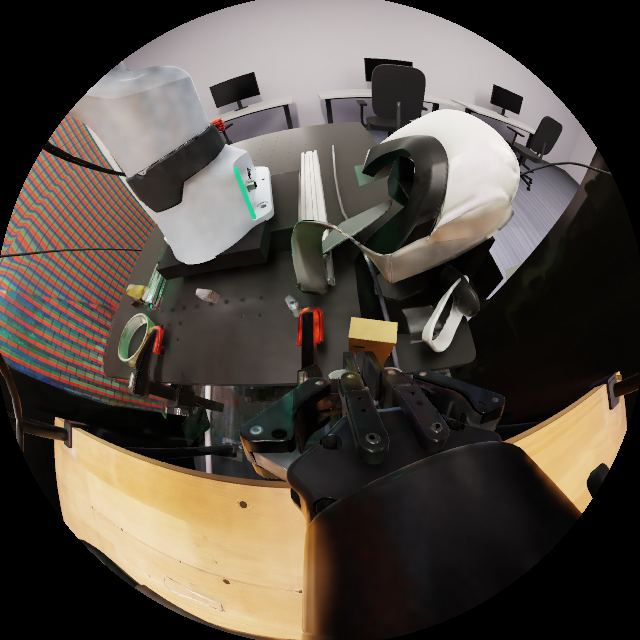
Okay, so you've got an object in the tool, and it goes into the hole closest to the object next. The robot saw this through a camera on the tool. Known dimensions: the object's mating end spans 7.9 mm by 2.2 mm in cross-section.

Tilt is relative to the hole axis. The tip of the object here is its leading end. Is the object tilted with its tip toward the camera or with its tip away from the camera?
It's tilted 13° with its tip toward the camera.
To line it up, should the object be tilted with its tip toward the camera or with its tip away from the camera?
Tilt it 13° with its tip away from the camera.
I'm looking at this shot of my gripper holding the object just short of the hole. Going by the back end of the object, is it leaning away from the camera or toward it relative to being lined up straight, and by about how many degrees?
Away from the camera, 13°
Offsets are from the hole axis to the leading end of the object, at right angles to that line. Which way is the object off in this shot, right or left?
It's off to the right.
